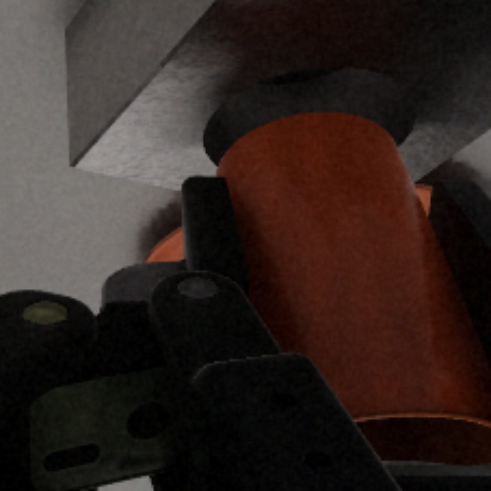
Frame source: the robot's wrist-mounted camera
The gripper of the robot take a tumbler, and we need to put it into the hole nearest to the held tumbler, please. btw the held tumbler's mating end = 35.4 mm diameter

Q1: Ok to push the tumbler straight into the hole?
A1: No. Tilt the tumbler's tail end 6° to the far side, pivoting on its leading end. Shift the tumbler 1.7 mm right and 3.2 mm to the far side. Then push it straight in.
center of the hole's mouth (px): [309, 131]
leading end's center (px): [305, 167]
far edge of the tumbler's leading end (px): [314, 217]
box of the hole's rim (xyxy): [203, 67, 416, 184]
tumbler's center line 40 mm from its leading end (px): [351, 390]
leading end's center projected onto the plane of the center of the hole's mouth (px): [297, 122]
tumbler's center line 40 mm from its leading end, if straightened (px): [345, 400]
